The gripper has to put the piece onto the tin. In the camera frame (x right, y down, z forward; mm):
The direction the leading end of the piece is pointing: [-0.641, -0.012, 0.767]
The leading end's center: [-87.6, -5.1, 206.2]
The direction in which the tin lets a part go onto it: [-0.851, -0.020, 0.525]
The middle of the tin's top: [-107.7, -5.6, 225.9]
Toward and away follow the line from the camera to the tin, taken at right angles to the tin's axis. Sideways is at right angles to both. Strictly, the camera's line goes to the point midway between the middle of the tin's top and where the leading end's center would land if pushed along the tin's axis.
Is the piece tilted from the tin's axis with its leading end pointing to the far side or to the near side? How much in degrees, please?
far side, 18.5 deg

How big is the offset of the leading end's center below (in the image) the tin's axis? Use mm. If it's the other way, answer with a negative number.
-0.1

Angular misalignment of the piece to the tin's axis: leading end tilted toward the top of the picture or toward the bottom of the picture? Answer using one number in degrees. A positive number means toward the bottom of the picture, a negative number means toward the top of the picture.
+0.6

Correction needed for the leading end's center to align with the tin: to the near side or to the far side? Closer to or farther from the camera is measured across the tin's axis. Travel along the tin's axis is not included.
far side
